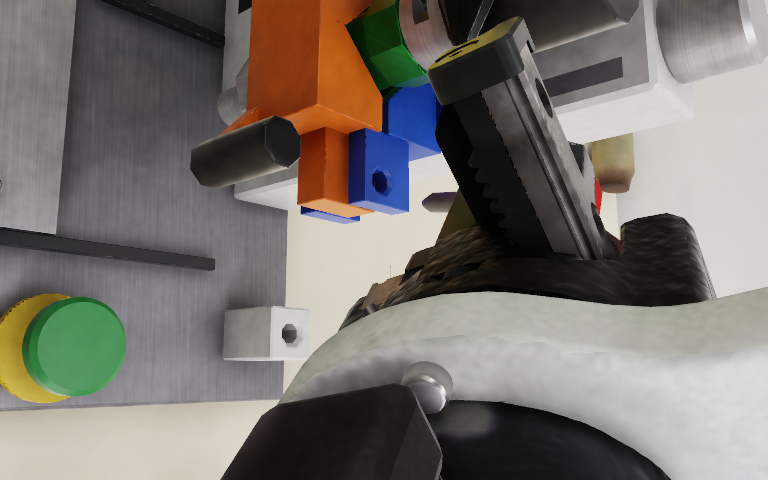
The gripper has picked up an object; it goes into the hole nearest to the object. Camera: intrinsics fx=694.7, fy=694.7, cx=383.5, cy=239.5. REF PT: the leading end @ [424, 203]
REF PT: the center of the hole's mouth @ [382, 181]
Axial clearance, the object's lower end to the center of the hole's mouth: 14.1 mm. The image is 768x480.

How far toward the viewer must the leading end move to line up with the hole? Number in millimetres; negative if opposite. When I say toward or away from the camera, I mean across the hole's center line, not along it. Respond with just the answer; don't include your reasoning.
1
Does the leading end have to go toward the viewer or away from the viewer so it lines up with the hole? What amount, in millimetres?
Toward, 1 mm
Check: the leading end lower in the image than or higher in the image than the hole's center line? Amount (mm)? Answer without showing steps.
Lower, 10 mm
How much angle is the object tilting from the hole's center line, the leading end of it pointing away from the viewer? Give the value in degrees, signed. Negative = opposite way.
16
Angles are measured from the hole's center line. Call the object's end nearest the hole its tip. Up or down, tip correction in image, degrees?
Down 5°
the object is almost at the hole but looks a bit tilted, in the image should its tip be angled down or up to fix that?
its tip should be angled down.
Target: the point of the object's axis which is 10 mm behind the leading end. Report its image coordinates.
[444, 202]
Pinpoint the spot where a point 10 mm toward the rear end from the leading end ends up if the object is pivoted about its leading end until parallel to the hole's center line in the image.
[450, 198]
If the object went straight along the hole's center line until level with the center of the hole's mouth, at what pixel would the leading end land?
[390, 210]
